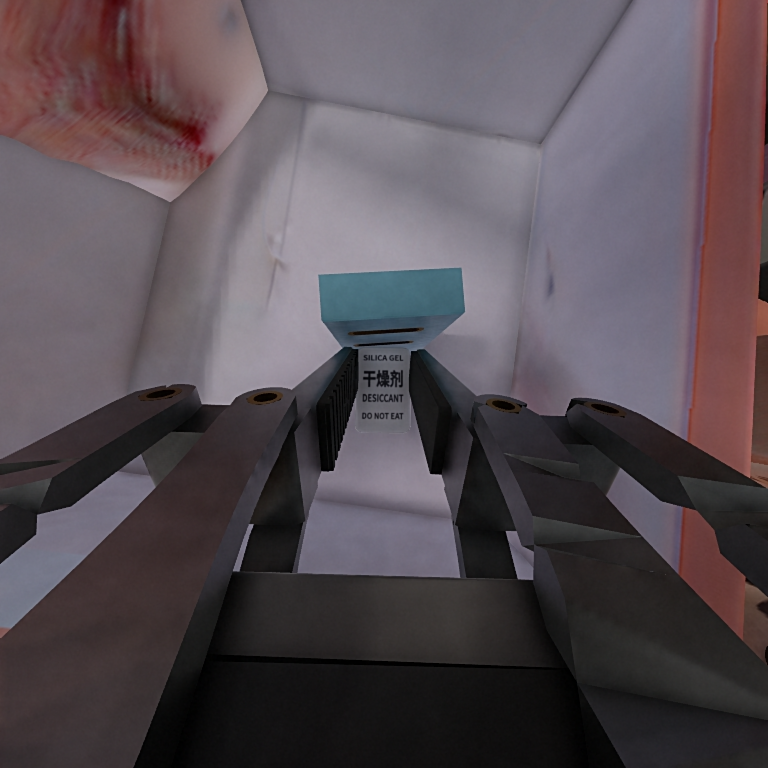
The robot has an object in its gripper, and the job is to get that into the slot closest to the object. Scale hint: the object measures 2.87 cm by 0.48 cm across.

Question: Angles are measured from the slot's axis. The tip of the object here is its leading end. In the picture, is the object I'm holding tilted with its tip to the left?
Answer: No
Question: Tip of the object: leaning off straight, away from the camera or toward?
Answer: Away
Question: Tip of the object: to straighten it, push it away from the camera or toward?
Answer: Toward
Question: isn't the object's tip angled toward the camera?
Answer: no
